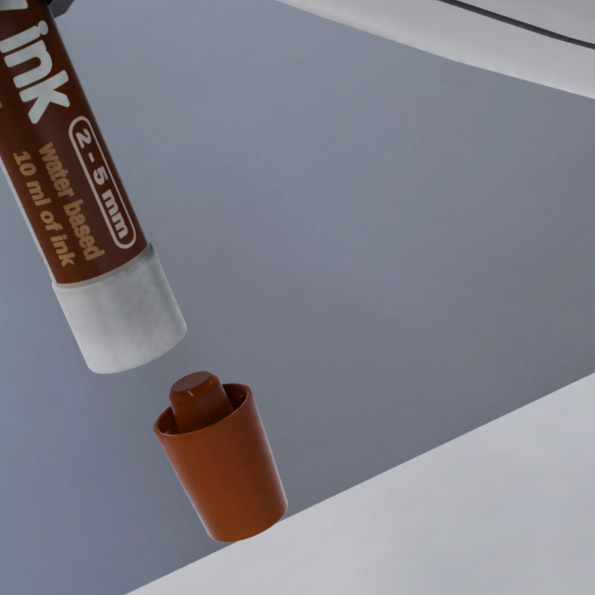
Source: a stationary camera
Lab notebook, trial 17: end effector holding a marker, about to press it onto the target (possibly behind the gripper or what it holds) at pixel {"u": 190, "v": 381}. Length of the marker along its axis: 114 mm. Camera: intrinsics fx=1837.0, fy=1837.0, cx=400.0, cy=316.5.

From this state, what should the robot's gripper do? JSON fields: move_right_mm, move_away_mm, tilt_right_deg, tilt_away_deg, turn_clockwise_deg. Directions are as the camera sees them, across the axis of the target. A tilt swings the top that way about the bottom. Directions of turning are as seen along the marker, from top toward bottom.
{"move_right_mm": 5.9, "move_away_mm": -2.5, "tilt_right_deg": 0, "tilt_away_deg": 1, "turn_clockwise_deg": 0}
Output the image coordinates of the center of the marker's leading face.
(138, 347)
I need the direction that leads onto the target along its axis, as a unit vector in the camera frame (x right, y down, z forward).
[0.32, 0.87, 0.36]
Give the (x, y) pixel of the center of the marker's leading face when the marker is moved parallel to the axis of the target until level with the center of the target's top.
(156, 390)
